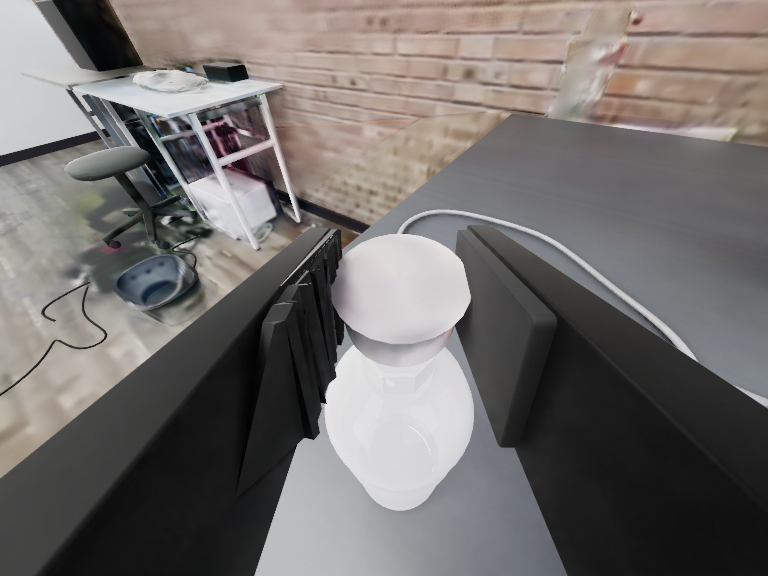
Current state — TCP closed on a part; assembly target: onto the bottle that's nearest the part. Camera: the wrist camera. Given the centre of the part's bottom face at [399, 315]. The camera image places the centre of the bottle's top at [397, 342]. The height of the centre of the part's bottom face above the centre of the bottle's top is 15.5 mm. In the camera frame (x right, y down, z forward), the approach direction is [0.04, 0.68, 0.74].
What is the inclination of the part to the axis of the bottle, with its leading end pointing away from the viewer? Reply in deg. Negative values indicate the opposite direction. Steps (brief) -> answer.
If it were straight, the part would be seen about 37° from end-on
It's seen about 32° from end-on
Its back end leans 37 - 32 = 5° toward the viewer, so its leading end points away from the viewer
So: 5

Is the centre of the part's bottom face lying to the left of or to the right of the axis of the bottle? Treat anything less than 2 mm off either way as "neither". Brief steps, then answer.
Leading end at [399, 315], bottle at [397, 342]
Gap along the axis ≈ 15.5 mm
Pushed straight on, it lands at [399, 343]
Its miss has a component of 1.3 px to the right
Scale that way ≈ 2.96 px/mm
Offset = 1.3 / 2.96 = 0.4 mm
So: neither
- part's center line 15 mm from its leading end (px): [399, 283]
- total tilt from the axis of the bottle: 4°
